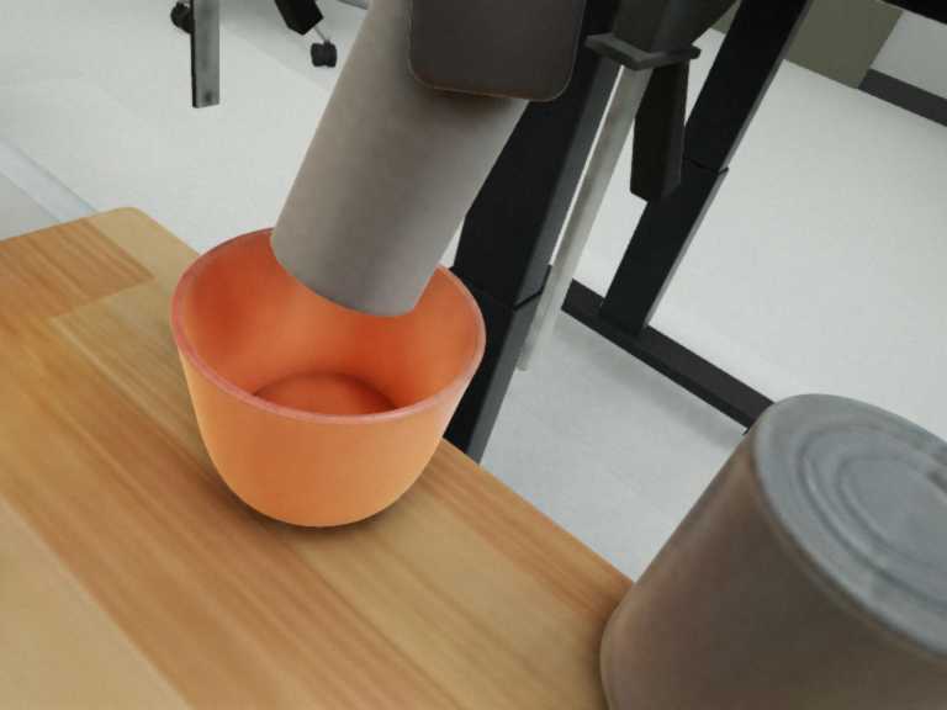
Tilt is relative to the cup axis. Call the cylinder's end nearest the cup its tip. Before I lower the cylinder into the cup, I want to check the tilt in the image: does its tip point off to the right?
No
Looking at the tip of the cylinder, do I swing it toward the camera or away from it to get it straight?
Away
